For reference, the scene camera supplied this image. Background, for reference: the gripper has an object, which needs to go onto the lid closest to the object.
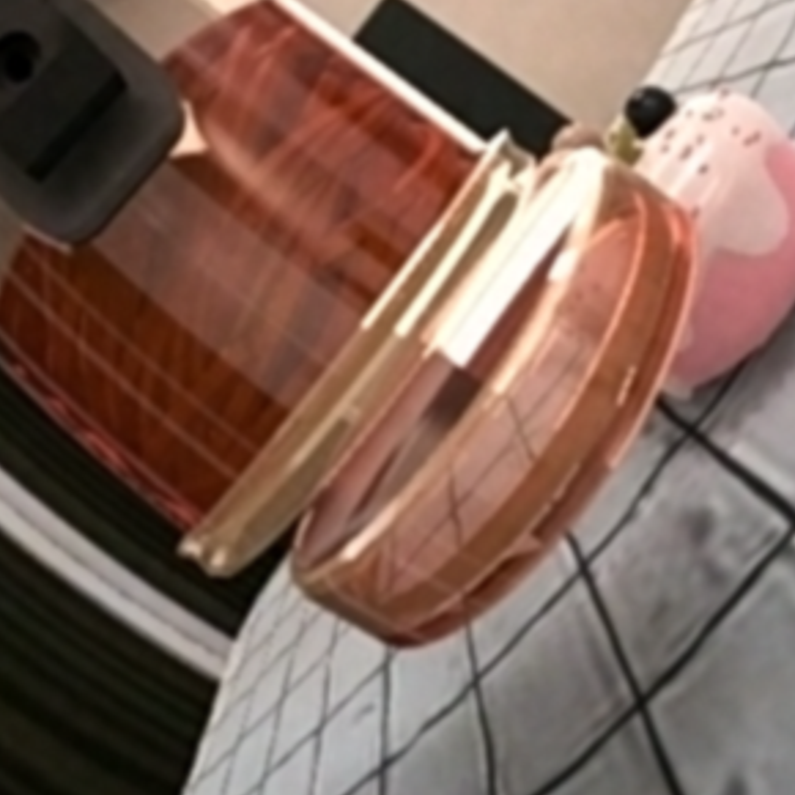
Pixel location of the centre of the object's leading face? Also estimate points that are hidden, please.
(373,367)

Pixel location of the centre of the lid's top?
(432,356)

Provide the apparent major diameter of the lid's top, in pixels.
529 px

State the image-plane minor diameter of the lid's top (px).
97 px

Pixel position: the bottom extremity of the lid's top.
(284,564)

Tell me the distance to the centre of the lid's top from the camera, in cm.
10.4 cm

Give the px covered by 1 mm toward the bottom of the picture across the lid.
7.0

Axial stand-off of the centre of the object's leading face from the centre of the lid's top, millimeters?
4.4 mm

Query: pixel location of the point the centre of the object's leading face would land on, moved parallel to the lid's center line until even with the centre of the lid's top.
(396,382)

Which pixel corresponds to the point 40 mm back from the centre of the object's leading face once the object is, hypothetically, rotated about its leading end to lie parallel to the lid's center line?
(172,218)

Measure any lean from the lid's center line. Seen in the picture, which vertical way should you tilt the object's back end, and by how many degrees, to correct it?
Down, 2.6°

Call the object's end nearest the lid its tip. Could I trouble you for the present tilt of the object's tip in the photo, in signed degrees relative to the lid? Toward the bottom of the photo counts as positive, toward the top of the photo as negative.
+2.6°

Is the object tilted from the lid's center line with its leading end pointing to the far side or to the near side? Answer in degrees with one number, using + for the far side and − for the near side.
-0.6

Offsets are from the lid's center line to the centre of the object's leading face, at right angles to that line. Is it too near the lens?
No

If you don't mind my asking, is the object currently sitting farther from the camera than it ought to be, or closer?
farther
